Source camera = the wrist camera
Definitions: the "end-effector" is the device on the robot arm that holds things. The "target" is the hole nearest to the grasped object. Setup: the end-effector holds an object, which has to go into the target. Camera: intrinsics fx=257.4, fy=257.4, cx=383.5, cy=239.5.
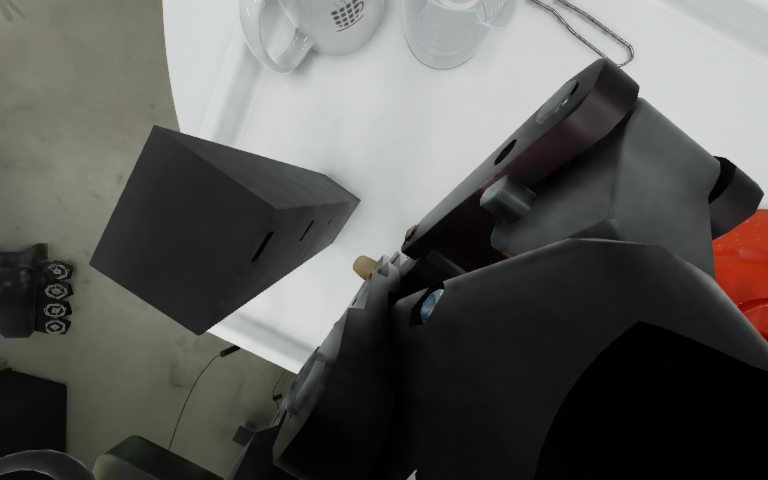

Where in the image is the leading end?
(355, 260)
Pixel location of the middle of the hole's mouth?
(306, 230)
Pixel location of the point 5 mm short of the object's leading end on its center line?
(363, 266)
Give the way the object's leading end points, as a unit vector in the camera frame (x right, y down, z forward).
[-0.81, -0.58, -0.06]
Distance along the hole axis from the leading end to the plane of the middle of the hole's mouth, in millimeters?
28.5 mm
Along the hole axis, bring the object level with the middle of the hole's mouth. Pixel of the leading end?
(308, 227)
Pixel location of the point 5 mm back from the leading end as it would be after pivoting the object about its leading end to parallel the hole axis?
(363, 266)
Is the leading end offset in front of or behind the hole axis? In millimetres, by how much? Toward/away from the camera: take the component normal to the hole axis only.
Unclear from this view: probably between 9.0 mm in front and 1.0 mm behind. A closer look or another angle would help.
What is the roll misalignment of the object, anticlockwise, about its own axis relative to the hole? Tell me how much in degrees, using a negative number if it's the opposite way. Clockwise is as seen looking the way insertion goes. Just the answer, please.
-16
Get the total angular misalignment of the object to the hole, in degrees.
1
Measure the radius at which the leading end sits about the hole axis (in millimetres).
2.3
